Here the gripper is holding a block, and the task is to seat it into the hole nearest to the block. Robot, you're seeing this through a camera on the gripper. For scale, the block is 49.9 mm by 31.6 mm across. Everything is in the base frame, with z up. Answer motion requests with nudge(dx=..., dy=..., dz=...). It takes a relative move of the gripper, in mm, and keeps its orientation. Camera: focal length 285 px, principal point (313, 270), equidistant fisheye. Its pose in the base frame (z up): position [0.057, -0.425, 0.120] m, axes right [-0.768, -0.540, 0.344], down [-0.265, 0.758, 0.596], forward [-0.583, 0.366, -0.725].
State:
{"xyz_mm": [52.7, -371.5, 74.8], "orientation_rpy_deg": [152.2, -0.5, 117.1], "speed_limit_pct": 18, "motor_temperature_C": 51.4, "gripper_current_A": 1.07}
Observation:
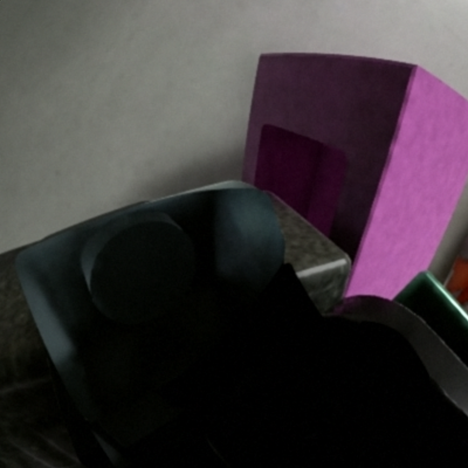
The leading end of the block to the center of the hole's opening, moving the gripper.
nudge(dx=5.2, dy=-11.3, dz=-16.7)
